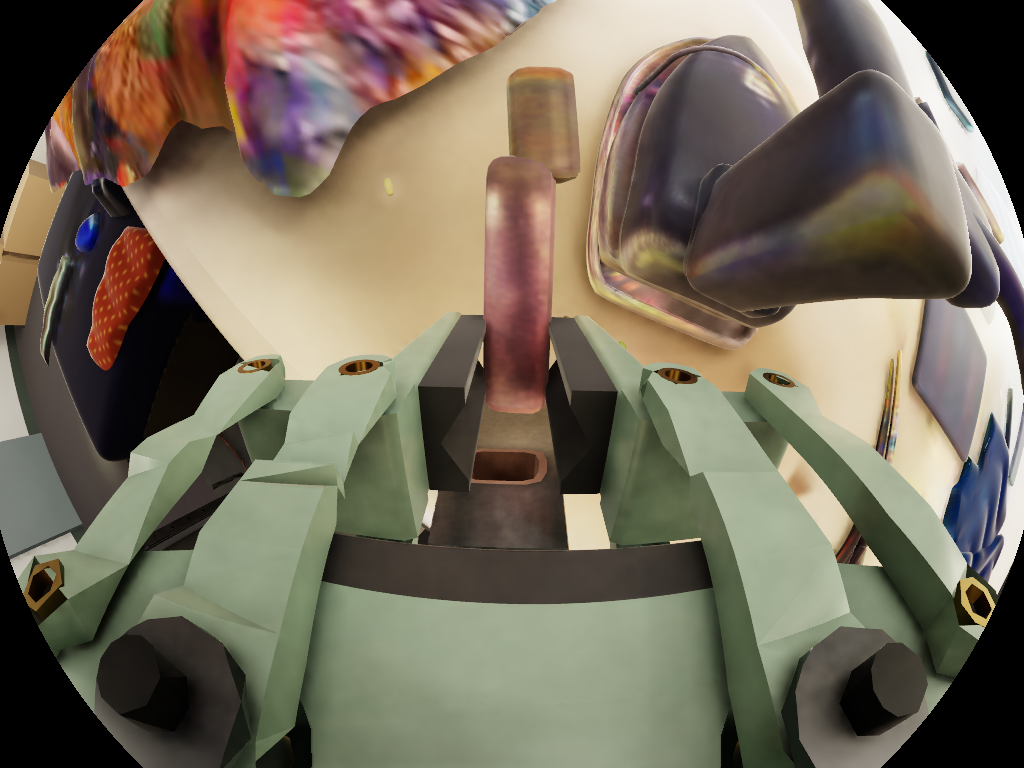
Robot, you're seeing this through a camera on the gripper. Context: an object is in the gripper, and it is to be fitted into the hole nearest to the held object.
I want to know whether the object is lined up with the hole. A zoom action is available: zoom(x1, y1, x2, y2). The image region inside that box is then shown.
zoom(320, 140, 720, 540)
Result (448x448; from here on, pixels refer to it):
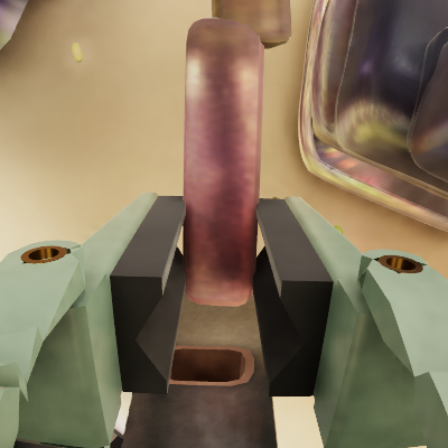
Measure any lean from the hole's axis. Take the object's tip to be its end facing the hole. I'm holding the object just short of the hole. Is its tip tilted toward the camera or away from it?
Toward the camera.
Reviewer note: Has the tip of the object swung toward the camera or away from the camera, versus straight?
The tip has swung 14° toward the camera.
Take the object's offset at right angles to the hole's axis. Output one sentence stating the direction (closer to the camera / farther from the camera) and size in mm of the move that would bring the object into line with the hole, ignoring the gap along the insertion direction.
Move it 12.5 mm closer to the camera.
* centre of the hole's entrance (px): [203, 364]
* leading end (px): [220, 303]
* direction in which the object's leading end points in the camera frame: [-0.01, 0.95, 0.32]
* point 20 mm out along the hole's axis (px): [203, 301]
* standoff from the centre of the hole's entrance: 10.2 mm
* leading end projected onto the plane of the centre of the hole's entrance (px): [219, 333]
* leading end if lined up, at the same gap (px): [203, 334]
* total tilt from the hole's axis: 14°
